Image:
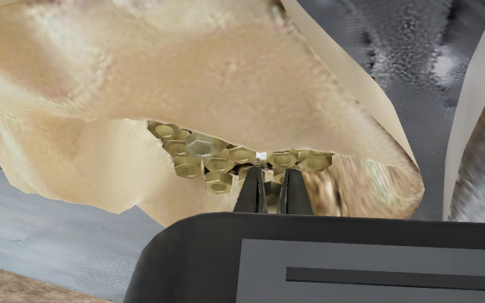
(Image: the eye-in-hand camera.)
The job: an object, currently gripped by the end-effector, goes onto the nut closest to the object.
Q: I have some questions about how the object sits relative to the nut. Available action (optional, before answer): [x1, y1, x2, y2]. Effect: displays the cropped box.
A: [210, 80, 350, 220]
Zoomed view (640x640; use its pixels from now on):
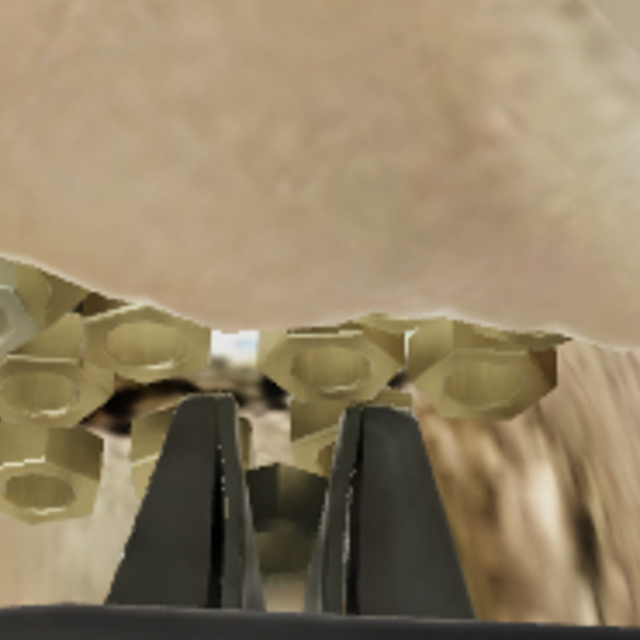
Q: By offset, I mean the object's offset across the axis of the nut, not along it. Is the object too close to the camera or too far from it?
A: Too far
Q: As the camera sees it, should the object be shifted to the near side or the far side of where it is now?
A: the near side
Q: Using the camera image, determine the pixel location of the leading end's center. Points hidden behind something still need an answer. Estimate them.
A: (278, 498)
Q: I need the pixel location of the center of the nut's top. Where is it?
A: (146, 347)
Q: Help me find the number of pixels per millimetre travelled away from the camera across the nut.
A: 9.1
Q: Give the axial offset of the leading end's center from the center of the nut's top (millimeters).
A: 8.6 mm
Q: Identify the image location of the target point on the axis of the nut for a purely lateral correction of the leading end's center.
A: (138, 469)
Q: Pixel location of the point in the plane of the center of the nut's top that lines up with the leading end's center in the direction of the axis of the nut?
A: (281, 376)
